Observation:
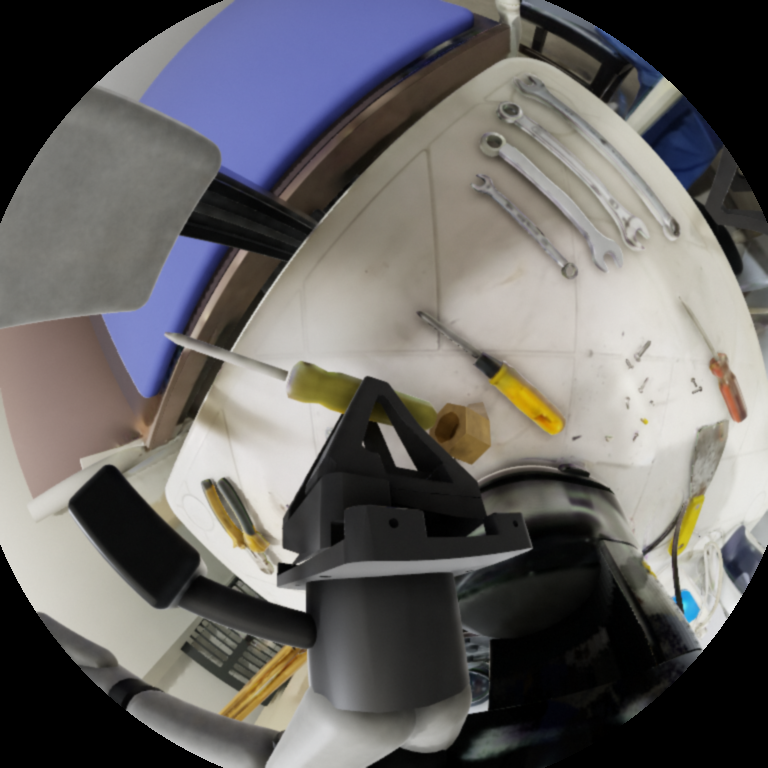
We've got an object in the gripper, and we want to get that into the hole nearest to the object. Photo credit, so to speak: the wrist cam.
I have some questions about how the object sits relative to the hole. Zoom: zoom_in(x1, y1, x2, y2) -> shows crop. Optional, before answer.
zoom_in(300, 310, 480, 490)
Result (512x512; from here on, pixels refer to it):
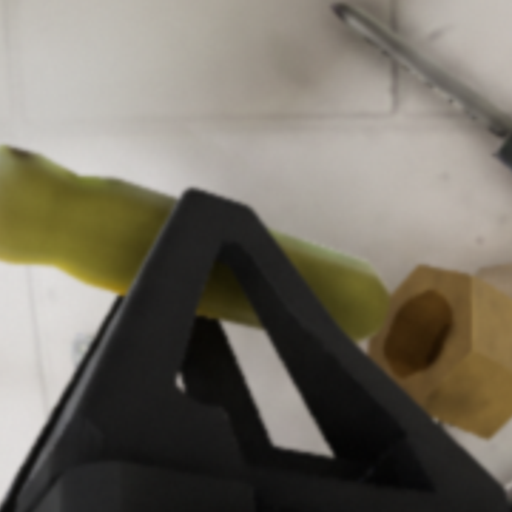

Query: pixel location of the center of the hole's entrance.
(417, 333)

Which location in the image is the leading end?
(374, 310)

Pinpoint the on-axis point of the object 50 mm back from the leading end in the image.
(165, 248)

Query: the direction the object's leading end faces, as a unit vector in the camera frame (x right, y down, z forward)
[0.88, 0.29, 0.39]

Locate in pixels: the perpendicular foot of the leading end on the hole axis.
(374, 311)

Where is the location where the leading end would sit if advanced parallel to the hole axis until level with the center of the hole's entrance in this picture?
(417, 333)

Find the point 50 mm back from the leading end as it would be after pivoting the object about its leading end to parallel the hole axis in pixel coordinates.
(187, 213)

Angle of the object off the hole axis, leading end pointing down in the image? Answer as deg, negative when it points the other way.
-9

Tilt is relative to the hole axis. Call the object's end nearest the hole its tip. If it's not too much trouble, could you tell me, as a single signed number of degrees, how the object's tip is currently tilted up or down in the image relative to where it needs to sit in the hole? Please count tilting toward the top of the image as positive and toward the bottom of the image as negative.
+9°

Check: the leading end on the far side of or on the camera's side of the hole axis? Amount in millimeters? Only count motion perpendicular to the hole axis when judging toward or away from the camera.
0.0 mm

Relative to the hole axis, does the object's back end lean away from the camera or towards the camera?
away

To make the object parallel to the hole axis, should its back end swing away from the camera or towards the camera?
towards
